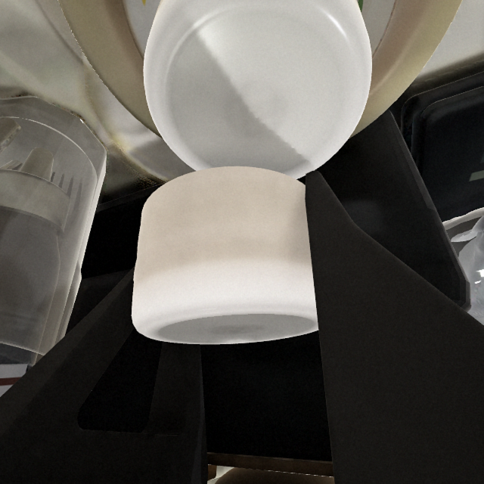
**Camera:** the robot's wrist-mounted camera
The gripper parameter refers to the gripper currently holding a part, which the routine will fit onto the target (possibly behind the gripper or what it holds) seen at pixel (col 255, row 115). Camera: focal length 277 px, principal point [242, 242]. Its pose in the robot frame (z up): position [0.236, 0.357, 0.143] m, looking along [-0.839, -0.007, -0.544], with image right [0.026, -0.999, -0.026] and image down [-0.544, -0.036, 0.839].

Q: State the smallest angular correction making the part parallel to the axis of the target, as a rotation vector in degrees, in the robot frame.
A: [-5, 6, 0]
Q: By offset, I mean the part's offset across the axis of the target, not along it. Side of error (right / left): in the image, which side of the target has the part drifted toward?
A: Left
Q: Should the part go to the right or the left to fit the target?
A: It should go to the right.
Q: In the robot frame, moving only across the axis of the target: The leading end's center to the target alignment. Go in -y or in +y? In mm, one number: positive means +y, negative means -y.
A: -5.1
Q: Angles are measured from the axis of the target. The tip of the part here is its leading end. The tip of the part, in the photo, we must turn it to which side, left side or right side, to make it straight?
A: right
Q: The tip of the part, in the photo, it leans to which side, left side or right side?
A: left
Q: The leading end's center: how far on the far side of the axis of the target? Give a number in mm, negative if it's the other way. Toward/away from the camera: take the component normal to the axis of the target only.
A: +31.6
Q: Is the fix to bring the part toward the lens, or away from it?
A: Toward the lens, 31.6 mm.
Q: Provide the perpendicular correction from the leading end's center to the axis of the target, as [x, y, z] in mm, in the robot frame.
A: [31.6, -5.1, 0.0]
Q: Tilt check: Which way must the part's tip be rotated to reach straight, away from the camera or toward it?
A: The tip must be rotated 5.7° away from the camera.
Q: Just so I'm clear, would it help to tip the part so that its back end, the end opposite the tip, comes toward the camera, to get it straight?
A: Yes
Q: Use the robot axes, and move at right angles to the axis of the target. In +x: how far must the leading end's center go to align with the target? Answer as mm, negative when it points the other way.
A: +31.6
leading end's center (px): [232, 226]
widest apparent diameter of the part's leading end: 178 px
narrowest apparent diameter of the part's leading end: 94 px
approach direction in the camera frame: [0.03, -0.84, 0.54]
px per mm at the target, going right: 4.3
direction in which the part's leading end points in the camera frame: [-0.06, -0.89, 0.46]
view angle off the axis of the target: 32.5 degrees
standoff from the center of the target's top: 9.3 mm
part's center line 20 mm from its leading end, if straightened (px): [229, 285]
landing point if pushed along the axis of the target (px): [233, 203]
